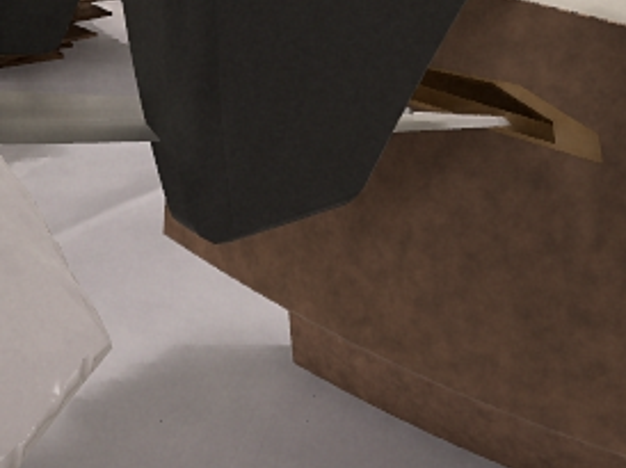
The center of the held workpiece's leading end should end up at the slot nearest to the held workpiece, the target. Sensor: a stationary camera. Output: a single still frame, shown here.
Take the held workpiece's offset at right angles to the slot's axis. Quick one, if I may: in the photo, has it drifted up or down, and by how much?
Down, 4.8 mm
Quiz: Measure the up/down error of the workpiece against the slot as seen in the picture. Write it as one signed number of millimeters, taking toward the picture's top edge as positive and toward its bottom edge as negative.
-4.8 mm
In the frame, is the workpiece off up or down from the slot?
down
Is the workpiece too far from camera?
Yes
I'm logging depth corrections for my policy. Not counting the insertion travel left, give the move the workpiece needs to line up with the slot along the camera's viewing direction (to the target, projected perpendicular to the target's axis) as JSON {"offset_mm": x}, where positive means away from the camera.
{"offset_mm": -1.3}
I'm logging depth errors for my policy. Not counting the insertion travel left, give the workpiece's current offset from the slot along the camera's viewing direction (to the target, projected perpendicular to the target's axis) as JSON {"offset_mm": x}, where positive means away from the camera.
{"offset_mm": 1.3}
